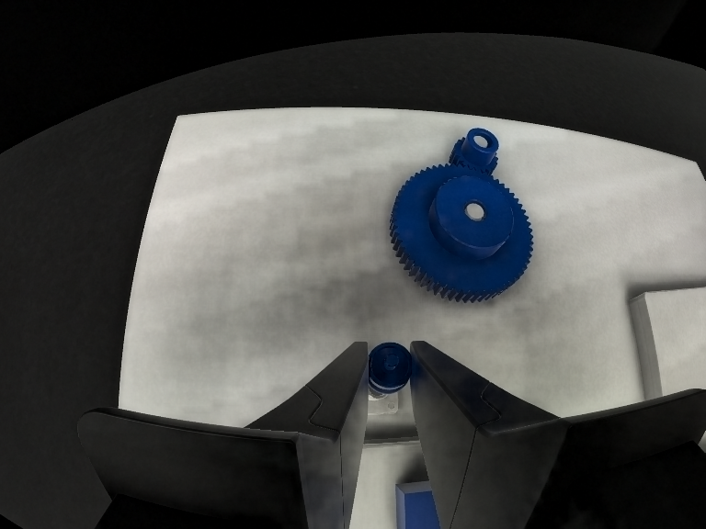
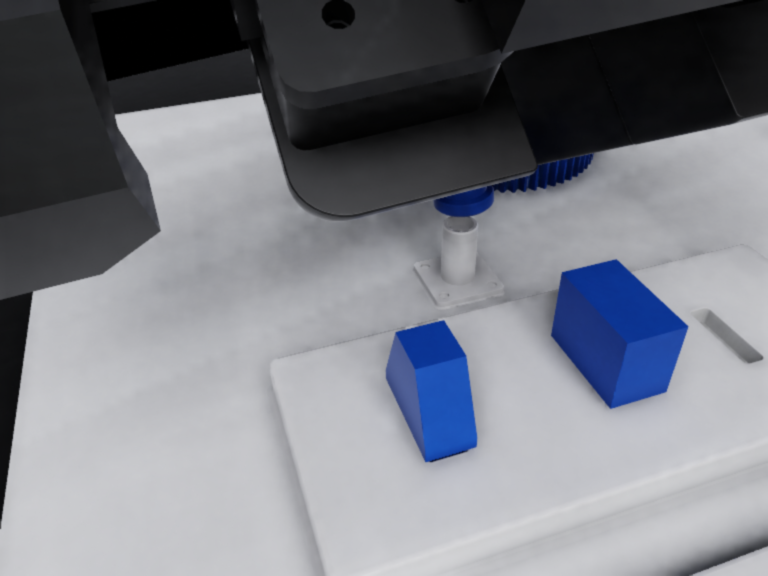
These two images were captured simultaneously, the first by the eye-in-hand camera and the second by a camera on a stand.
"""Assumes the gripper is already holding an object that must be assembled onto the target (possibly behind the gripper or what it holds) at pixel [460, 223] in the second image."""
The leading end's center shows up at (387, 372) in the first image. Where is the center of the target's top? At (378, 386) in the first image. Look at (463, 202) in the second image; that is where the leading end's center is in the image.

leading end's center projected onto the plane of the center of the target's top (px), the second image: (463, 212)
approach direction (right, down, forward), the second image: [0.03, 0.79, 0.62]
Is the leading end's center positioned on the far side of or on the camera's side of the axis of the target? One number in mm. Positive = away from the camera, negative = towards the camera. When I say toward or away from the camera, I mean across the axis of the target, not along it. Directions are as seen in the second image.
4.9
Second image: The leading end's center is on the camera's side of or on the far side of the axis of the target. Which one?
far side
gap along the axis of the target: 2.8 mm
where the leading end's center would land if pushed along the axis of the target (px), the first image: (385, 373)
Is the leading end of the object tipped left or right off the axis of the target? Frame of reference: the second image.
right
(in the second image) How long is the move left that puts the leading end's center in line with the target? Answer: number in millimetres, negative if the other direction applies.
0.5
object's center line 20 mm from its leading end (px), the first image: (391, 361)
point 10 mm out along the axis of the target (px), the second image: (462, 185)
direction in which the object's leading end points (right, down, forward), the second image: [0.12, 0.79, 0.60]
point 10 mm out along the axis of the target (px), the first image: (382, 384)
